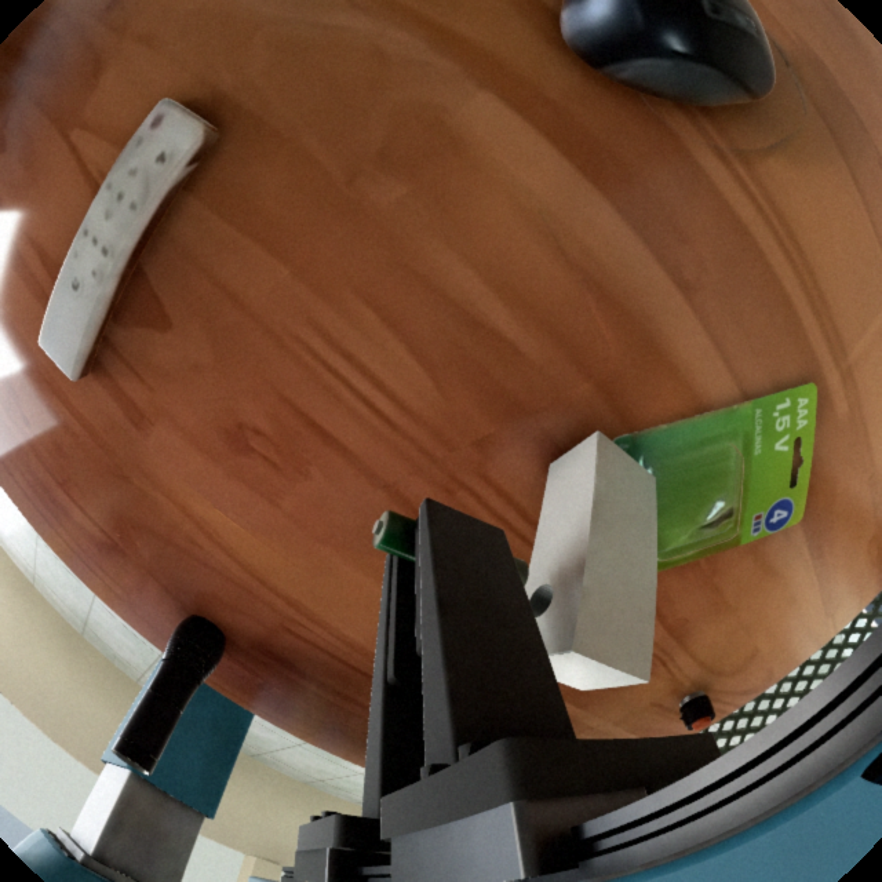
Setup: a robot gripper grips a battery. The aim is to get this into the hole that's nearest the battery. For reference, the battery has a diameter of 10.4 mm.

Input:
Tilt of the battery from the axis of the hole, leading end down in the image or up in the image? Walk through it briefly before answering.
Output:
Leading end at (518, 577)
30 mm back along its center line: (426, 545)
If it were straight, that would be at (432, 528)
The difference has a component of 17.7 px down in the image
At about 3.8 px/mm, that's 17.7 / 3.8 = 4.7 mm
Its back end leans asin(4.7 / 30) = 9° that way, so its leading end points up in the image
Answer: up

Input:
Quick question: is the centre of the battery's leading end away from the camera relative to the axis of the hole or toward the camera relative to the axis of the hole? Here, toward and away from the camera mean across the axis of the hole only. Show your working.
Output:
Leading end at (518, 577), hole at (539, 600)
Gap along the axis ≈ 12.8 mm
Pushed straight in, it lands at (550, 594)
Its miss has a component of 6.0 px toward the camera
Scale that way ≈ 1.8 px/mm
Offset = 6.0 / 1.8 = 3.3 mm
Answer: toward

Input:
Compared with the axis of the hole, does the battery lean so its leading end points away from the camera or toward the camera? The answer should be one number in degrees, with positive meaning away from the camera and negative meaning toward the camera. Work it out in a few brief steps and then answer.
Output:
Leading end at (518, 577)
30 mm back along its center line: (426, 545)
If it were straight, that would be at (432, 528)
The difference has a component of 2.8 px toward the camera
At about 1.05 px/mm, that's 2.8 / 1.05 = 2.7 mm
Its back end leans asin(2.7 / 30) = 5° that way, so its leading end points away from the camera
Answer: 5
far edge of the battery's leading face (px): (509, 573)
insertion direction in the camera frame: [0.82, 0.54, 0.18]
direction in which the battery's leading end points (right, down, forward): [0.86, 0.41, 0.29]
